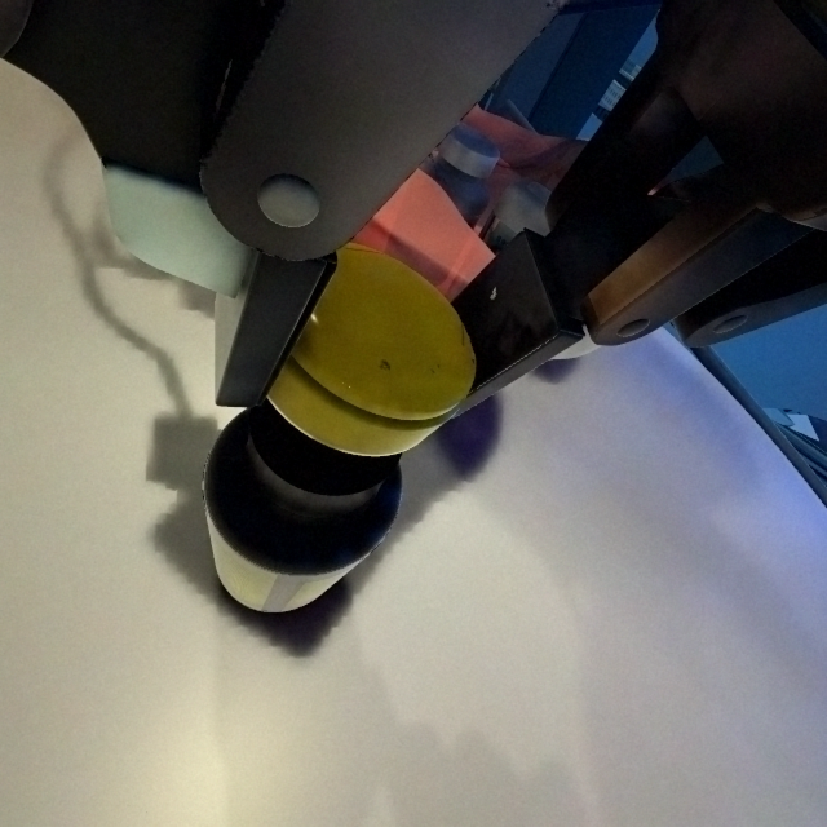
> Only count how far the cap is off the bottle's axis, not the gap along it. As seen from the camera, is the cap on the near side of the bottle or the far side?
far
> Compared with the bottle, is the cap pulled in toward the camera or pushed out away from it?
Pushed out
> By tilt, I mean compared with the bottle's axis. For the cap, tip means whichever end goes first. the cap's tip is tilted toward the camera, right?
yes
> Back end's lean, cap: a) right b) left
a
